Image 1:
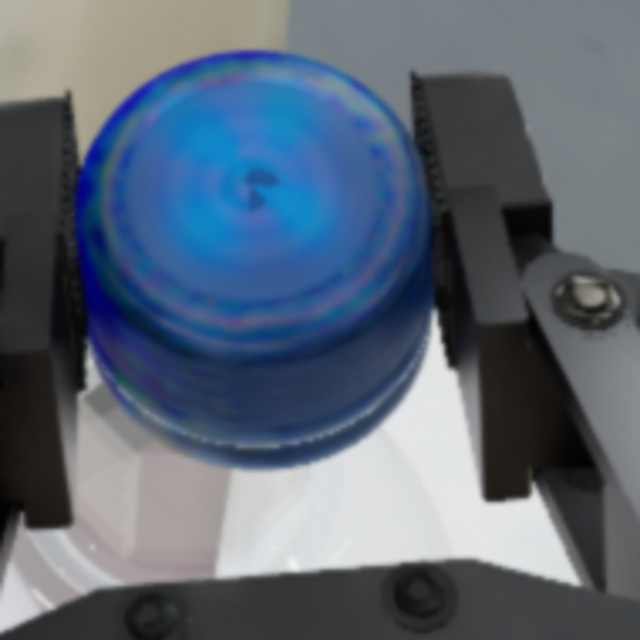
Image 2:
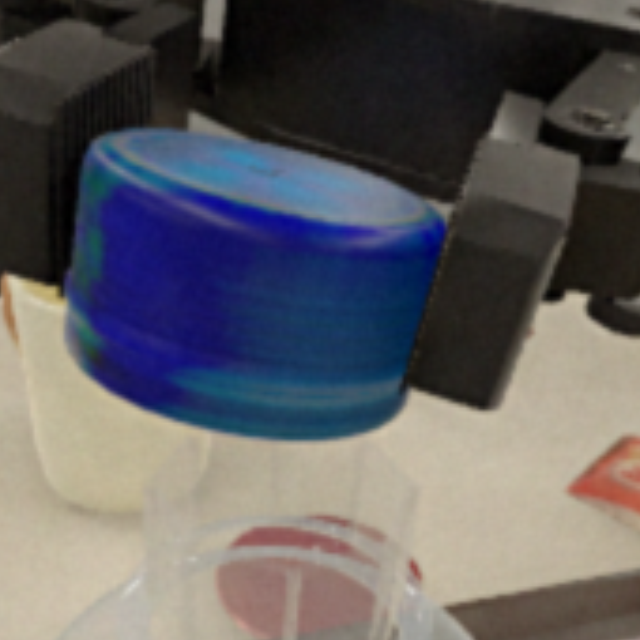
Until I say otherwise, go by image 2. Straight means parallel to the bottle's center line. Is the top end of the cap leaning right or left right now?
Right
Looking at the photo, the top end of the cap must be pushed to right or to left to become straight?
left
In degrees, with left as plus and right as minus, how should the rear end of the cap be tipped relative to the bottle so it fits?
+8°
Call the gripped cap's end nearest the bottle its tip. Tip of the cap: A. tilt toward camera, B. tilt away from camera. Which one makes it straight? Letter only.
B
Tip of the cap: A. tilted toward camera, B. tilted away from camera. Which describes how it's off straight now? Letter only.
A
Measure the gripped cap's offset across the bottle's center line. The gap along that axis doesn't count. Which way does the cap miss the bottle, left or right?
left
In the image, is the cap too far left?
Yes
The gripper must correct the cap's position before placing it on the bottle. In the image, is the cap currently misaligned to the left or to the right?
To the left
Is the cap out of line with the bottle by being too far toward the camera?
No
